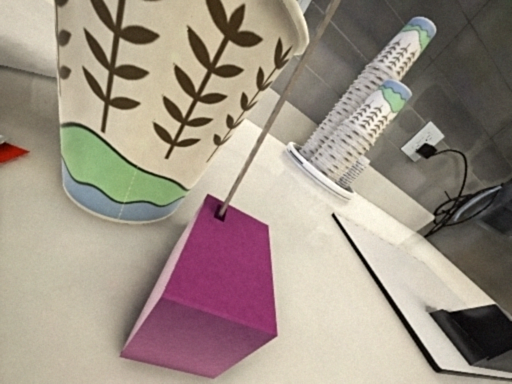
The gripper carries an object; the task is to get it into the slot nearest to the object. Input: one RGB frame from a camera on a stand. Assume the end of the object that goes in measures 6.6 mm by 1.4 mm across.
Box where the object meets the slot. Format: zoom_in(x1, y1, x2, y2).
zoom_in(180, 140, 280, 240)
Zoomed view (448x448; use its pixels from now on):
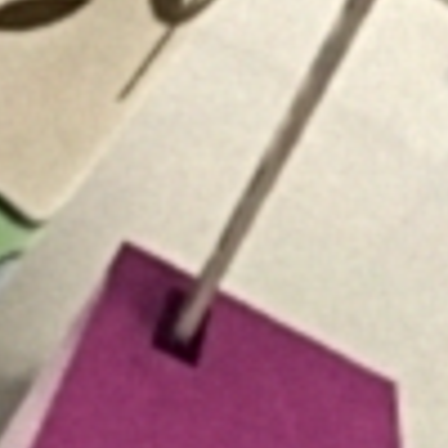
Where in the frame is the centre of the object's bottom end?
(180,332)
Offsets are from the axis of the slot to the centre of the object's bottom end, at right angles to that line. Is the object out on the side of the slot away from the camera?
No
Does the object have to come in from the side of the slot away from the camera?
No
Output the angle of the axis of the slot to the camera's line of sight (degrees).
54
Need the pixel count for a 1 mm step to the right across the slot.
10.4
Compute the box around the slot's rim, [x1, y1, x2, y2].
[149, 284, 211, 369]
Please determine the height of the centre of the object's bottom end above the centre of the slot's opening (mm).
1
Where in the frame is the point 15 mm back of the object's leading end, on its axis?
(247,208)
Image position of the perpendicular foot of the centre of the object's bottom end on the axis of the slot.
(189,315)
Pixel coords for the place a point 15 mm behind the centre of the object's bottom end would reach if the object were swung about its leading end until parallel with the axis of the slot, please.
(263,213)
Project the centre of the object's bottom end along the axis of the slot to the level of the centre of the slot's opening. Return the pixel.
(173,341)
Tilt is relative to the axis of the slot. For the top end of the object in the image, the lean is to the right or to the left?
left
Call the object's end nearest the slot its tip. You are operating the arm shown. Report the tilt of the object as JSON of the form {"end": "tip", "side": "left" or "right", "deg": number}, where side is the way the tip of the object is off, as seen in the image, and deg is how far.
{"end": "tip", "side": "right", "deg": 5}
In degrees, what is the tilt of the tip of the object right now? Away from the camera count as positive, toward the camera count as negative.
+3°
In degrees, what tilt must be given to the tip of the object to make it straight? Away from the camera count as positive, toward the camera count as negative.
-3°
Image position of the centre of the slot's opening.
(182,325)
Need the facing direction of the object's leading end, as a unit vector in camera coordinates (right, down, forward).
[-0.47, 0.75, 0.47]
